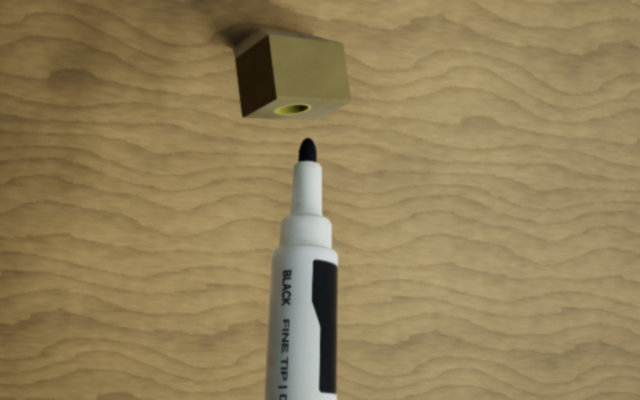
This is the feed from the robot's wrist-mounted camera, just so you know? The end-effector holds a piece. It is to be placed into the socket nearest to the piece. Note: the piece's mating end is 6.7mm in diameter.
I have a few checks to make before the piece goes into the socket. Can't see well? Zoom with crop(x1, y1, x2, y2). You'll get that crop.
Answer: crop(210, 40, 420, 250)
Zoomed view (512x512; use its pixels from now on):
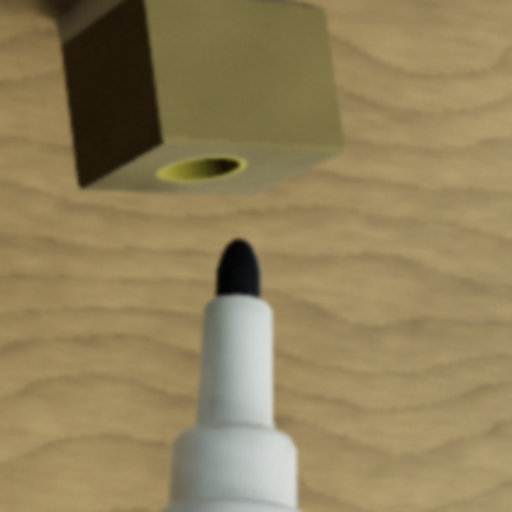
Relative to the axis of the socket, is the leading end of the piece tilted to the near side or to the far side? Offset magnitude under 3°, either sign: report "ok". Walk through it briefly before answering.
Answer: If it were straight, the piece would be seen about 78° from end-on
It's seen about 65° from end-on
Its back end leans 78 - 65 = 13° to the near side, so its leading end points to the far side
Final answer: Far side
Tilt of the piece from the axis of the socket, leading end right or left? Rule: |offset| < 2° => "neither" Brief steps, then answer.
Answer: Leading end at (239, 240)
20 mm back along its center line: (233, 438)
If it were straight, that would be at (266, 446)
The difference has a component of 31.8 px left
At about 10.73 px/mm, that's 31.8 / 10.73 = 3.0 mm
Its back end leans asin(3.0 / 20) = 9° that way, so its leading end points right
Final answer: Right
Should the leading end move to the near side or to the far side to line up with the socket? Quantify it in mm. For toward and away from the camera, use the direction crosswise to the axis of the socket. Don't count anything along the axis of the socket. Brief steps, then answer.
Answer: Leading end at (239, 240), socket at (201, 169)
Gap along the axis ≈ 7.2 mm
Pushed straight in, it lands at (229, 167)
Its miss has a component of 1.4 px to the far side
Scale that way ≈ 2.62 px/mm
Offset = 1.4 / 2.62 = 0.5 mm
Final answer: Near side, 0.5 mm
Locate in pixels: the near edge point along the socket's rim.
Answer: (200, 159)
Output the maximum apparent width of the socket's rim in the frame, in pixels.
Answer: 78 px
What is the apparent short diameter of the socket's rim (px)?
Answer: 20 px
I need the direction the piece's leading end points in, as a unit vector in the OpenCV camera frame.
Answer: [0.02, -0.94, 0.34]
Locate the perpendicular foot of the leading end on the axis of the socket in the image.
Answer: (211, 242)
